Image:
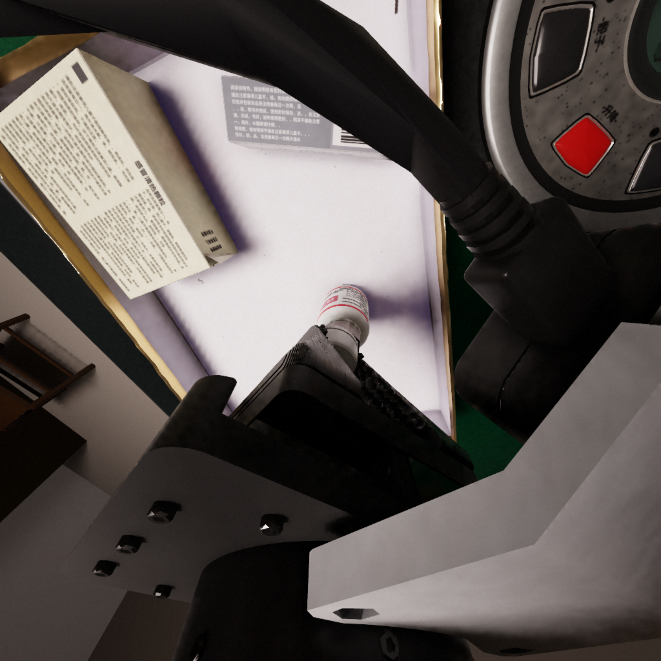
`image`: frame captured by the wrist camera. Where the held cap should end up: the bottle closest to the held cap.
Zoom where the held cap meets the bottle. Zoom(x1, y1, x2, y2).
zoom(280, 280, 390, 390)
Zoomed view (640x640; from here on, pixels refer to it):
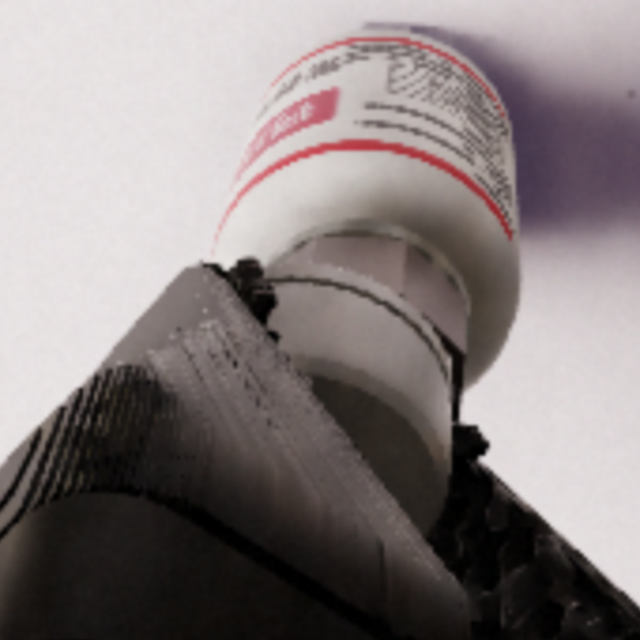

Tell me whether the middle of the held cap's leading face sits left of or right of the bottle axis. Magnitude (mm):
left, 5 mm

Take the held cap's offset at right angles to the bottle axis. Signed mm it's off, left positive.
5 mm

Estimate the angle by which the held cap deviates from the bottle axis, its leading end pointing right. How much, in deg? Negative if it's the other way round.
-2

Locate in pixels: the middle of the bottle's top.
[351, 385]

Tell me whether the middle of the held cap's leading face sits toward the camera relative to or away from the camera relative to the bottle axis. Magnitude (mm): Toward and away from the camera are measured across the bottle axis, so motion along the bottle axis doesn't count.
toward, 2 mm

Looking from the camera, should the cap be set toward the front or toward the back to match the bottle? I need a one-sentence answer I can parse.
It should be set toward the back.

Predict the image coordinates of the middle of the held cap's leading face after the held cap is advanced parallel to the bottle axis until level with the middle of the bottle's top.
[305, 363]

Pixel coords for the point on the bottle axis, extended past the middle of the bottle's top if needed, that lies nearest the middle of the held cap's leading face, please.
[349, 404]

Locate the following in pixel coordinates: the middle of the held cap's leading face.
[302, 381]

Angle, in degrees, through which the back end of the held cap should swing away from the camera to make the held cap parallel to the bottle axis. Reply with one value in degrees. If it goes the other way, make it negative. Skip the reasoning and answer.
-5

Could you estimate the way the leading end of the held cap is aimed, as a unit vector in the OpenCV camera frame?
[0.08, -0.58, 0.81]

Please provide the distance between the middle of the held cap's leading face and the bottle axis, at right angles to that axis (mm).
5 mm
